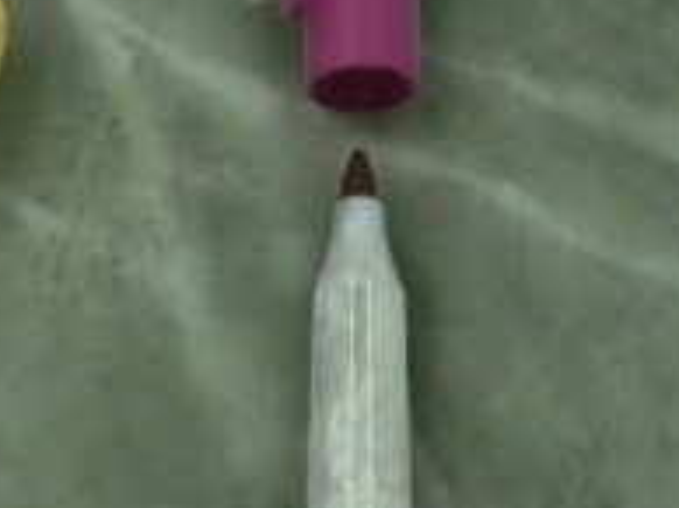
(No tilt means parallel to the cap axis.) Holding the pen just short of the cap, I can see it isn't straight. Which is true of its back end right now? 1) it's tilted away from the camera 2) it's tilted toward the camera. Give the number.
2
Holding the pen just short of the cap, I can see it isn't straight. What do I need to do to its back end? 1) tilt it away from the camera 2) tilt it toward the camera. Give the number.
1
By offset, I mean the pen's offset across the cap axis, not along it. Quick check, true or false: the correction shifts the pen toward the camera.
True
